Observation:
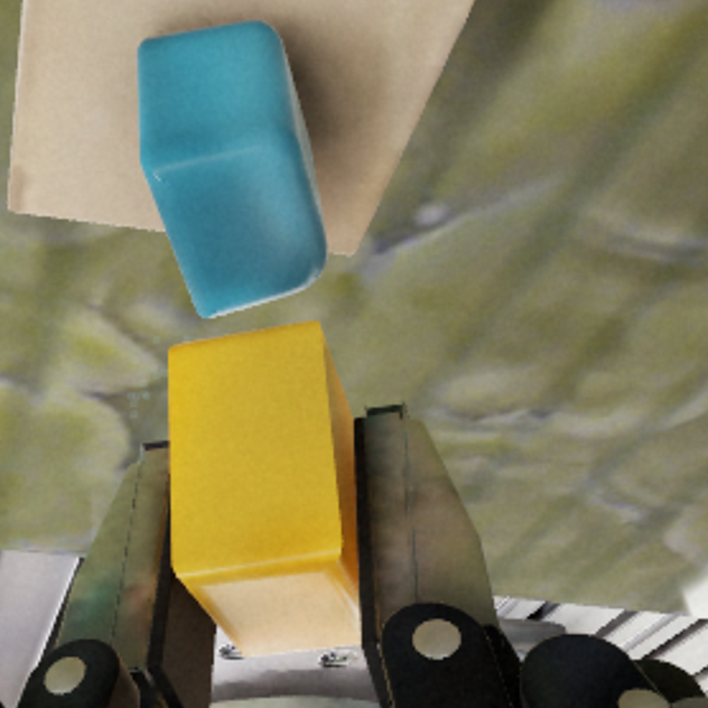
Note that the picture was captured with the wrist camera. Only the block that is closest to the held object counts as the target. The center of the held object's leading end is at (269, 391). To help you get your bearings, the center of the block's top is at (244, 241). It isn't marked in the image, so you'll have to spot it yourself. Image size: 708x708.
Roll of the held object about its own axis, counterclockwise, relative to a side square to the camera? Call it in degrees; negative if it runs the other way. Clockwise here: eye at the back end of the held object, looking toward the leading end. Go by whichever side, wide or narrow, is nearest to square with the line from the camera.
+11.2
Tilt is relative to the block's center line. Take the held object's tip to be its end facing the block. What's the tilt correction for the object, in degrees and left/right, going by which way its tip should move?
2.2° left
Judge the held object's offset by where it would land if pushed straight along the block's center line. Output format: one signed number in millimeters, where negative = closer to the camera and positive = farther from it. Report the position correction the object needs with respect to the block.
-12.2
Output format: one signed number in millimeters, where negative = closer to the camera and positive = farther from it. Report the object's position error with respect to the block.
12.2
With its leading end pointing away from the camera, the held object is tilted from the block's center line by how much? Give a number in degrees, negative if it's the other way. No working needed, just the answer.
-7.2
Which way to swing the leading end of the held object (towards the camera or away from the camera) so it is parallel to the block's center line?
away
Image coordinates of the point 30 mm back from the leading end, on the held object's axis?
(284, 606)
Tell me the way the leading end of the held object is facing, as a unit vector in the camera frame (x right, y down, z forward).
[-0.03, -0.89, 0.46]
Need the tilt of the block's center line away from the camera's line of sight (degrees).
44.3°
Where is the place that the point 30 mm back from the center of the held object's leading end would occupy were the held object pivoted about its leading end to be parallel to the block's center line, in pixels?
(292, 593)
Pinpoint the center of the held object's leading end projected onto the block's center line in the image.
(254, 333)
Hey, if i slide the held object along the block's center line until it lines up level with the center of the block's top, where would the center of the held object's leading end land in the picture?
(259, 301)
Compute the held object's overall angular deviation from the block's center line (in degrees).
7.5°
